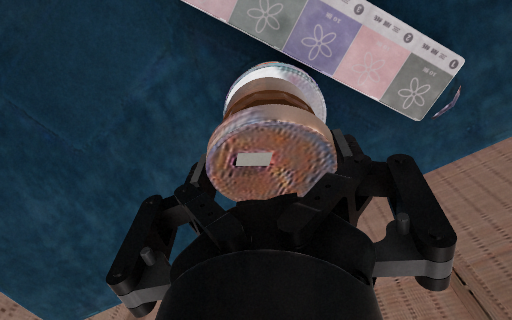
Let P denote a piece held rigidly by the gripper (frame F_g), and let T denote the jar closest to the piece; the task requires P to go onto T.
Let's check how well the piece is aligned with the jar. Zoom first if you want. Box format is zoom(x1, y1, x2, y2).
zoom(160, 50, 350, 240)
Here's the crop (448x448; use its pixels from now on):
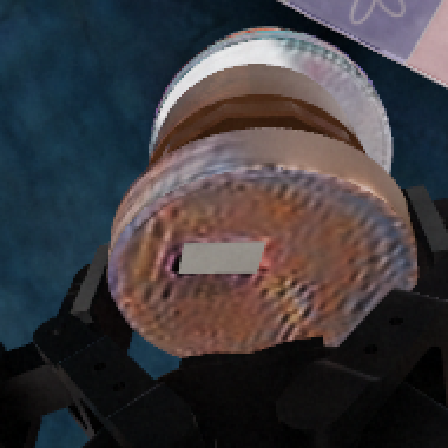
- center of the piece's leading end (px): (260, 247)
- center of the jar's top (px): (260, 227)
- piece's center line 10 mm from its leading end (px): (262, 273)
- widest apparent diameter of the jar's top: 241 px
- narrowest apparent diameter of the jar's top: 217 px
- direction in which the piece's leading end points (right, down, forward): [-0.01, -0.74, 0.67]
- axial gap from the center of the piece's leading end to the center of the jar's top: 23 mm
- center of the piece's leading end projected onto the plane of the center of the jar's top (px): (257, 215)
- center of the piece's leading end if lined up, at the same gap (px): (262, 260)
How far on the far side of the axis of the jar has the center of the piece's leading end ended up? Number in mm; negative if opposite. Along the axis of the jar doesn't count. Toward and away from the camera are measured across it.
-4
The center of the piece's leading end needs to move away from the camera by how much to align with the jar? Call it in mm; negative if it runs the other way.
4
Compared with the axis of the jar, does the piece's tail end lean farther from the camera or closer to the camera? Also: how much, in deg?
farther, 20.6°
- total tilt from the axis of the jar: 20.6°
